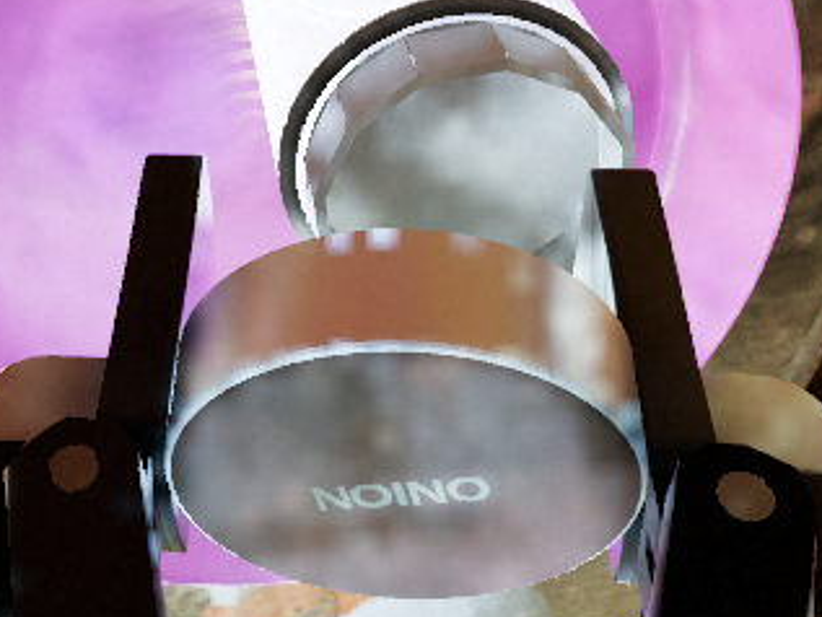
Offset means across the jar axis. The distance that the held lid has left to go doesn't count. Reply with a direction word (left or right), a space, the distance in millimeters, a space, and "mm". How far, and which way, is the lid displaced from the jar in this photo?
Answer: left 13 mm
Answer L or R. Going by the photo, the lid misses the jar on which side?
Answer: L
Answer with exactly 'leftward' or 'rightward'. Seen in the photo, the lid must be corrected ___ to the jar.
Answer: rightward
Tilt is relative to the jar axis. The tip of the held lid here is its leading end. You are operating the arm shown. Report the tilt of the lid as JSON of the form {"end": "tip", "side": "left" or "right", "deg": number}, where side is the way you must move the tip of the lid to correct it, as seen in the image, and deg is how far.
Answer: {"end": "tip", "side": "left", "deg": 14}
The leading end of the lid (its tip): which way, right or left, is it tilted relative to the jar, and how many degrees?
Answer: Right, 14°
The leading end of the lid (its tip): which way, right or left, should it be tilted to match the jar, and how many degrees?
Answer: Left, 14°
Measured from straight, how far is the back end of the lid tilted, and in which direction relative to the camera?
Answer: 12°, away from the camera
